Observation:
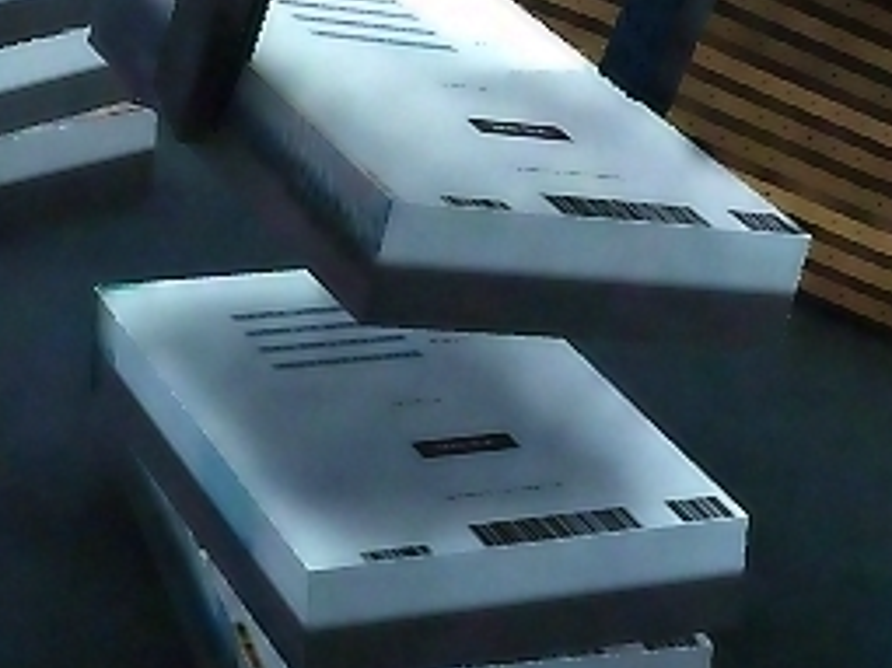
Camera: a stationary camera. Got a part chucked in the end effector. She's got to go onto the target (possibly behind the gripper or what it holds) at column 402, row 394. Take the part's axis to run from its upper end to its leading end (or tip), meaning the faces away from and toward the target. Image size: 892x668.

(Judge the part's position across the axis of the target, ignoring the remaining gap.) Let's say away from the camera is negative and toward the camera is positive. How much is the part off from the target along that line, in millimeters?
+3.4 mm

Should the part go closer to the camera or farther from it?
Farther

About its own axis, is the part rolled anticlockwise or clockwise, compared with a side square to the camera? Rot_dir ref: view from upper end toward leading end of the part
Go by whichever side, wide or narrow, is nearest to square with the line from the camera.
anticlockwise
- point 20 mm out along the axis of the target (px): (407, 303)
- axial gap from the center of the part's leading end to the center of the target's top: 45.7 mm

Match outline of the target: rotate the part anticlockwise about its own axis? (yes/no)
no

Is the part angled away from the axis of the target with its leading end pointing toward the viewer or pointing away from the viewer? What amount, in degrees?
1° toward

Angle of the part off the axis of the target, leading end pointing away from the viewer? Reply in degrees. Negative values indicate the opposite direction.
-1

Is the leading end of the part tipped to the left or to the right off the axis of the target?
left

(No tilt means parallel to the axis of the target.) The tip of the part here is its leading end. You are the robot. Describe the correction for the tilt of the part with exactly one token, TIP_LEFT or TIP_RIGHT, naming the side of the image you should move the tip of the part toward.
TIP_RIGHT
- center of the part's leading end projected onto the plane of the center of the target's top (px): (407, 400)
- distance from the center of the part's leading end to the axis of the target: 3.6 mm
